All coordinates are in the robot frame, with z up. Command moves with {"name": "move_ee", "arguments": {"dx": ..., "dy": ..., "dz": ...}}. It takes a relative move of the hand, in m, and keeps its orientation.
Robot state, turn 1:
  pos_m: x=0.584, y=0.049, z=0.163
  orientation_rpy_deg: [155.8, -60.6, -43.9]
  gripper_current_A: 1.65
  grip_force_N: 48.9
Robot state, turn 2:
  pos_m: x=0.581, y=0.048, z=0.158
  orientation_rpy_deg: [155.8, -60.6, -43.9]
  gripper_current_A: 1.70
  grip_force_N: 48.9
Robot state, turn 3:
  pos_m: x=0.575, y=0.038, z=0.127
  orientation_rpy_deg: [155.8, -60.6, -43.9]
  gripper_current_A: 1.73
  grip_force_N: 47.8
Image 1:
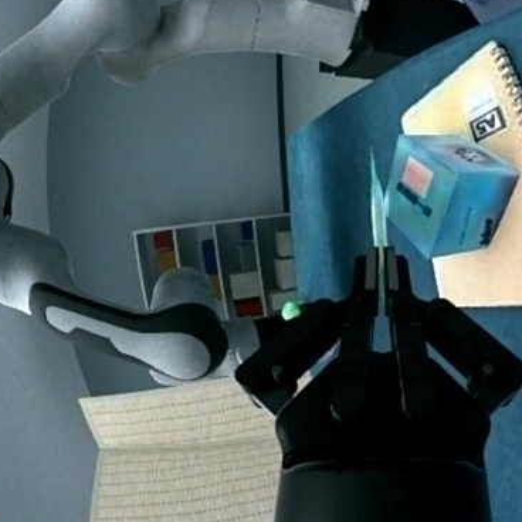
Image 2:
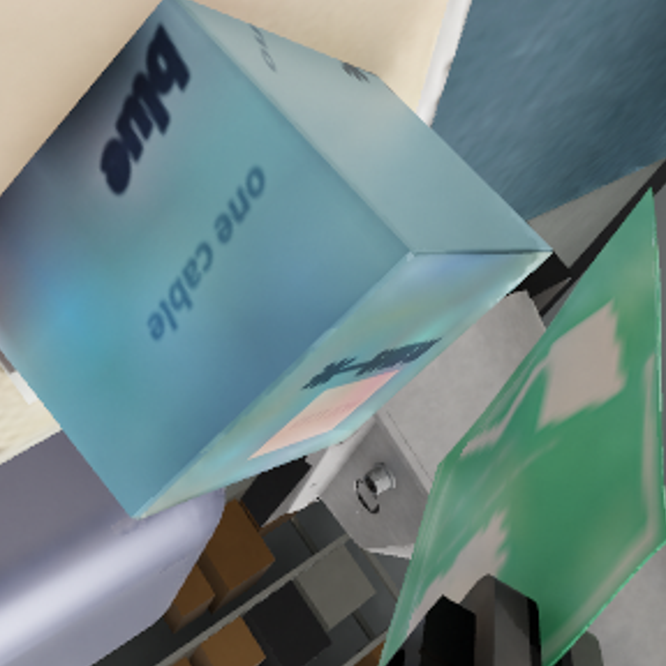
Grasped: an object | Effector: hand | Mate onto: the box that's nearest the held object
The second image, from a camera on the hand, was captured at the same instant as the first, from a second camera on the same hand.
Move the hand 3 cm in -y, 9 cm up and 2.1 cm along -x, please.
{"name": "move_ee", "arguments": {"dx": -0.021, "dy": -0.030, "dz": 0.090}}
